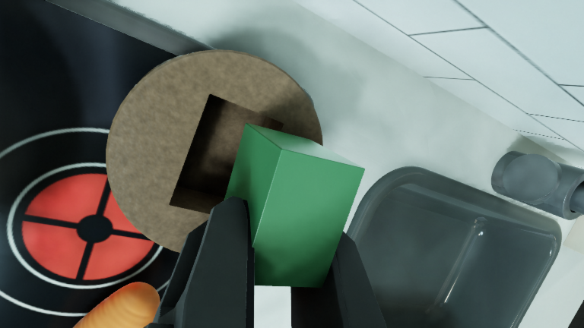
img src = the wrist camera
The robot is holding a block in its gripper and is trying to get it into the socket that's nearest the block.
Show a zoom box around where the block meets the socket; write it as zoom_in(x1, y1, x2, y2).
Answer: zoom_in(140, 30, 410, 300)
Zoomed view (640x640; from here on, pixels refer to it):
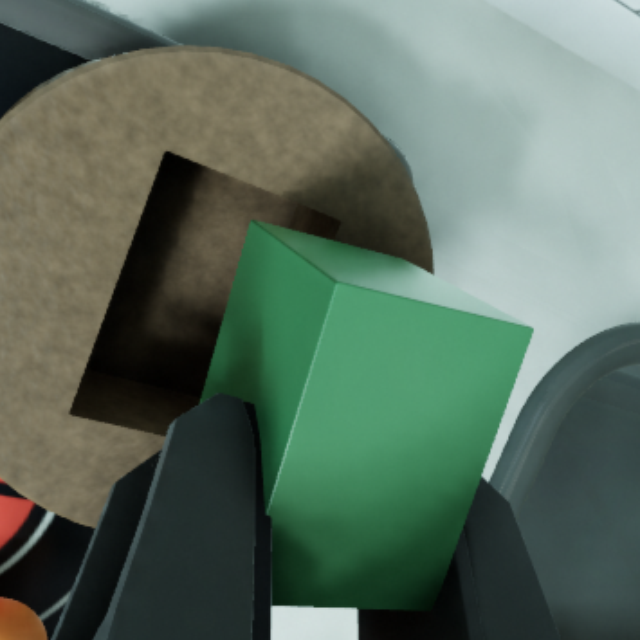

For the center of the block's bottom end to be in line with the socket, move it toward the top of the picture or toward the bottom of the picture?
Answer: up

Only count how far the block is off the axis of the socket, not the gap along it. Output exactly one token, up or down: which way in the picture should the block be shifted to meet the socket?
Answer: up

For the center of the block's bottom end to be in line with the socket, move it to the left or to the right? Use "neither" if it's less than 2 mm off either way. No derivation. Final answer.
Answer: left

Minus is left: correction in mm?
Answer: -12.7 mm

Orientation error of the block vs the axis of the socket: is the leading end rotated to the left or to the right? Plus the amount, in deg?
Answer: 0°

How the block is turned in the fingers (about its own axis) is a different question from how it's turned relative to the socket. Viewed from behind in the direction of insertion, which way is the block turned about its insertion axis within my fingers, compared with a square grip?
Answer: Anticlockwise

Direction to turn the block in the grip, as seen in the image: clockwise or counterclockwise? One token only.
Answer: clockwise

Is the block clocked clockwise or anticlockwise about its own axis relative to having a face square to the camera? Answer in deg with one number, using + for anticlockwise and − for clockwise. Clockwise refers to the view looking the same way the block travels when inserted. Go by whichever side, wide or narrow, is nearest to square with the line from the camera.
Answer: 35

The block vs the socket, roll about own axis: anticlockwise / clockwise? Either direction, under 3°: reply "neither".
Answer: anticlockwise

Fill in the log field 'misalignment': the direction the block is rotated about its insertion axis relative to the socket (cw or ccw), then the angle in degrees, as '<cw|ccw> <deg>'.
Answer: ccw 6

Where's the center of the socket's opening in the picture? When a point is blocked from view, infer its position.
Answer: (209, 314)

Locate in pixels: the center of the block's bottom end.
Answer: (296, 356)

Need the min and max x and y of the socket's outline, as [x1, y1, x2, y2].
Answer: [68, 150, 341, 454]

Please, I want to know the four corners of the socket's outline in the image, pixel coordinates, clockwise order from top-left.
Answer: (165, 150), (341, 220), (247, 454), (68, 414)

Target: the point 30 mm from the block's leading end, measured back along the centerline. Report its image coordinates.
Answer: (368, 438)

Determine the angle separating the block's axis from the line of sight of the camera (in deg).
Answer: 26°

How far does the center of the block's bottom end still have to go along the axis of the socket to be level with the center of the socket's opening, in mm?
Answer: 2.0 mm

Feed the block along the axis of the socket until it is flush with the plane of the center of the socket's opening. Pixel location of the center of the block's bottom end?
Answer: (292, 352)

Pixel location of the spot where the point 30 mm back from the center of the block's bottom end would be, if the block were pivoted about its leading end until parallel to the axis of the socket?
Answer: (369, 438)

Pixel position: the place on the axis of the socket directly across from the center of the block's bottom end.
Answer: (212, 318)
